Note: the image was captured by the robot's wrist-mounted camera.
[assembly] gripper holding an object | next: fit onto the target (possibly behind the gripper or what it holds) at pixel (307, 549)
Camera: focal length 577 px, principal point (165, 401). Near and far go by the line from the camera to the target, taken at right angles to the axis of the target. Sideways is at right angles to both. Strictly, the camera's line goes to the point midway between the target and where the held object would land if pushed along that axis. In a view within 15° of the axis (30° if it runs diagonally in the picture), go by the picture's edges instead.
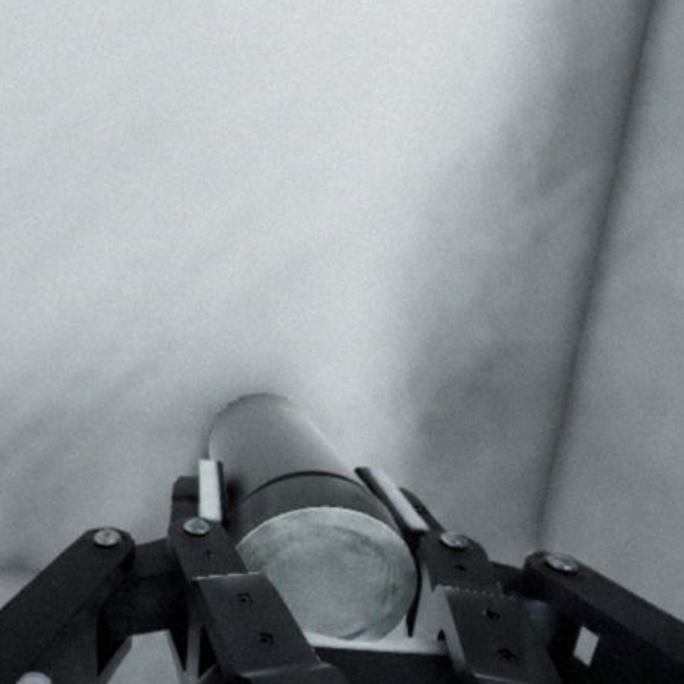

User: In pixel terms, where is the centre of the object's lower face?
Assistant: (307, 551)
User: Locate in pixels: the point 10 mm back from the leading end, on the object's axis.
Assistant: (315, 580)
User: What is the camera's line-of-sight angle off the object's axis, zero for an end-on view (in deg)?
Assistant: 39
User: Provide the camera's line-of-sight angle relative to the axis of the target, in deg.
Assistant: 29
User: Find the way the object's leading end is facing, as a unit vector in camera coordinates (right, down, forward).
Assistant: [0.06, -0.40, 0.92]
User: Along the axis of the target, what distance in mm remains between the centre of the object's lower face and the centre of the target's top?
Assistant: 4.8 mm
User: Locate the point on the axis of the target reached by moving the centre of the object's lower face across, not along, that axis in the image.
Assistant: (311, 559)
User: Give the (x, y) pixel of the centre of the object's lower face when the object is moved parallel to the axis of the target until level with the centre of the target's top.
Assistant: (303, 541)
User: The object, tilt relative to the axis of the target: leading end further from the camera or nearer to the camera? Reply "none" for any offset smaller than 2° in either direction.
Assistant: Nearer
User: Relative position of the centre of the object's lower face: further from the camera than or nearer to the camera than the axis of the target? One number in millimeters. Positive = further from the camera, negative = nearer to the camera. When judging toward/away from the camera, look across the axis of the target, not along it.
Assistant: -2.3
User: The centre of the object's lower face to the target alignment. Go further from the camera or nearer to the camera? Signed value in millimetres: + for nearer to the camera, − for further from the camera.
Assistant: -2.3
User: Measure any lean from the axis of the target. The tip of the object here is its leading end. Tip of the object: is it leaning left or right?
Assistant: Right.
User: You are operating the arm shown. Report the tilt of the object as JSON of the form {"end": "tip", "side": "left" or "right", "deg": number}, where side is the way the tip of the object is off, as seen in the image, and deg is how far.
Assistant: {"end": "tip", "side": "right", "deg": 6}
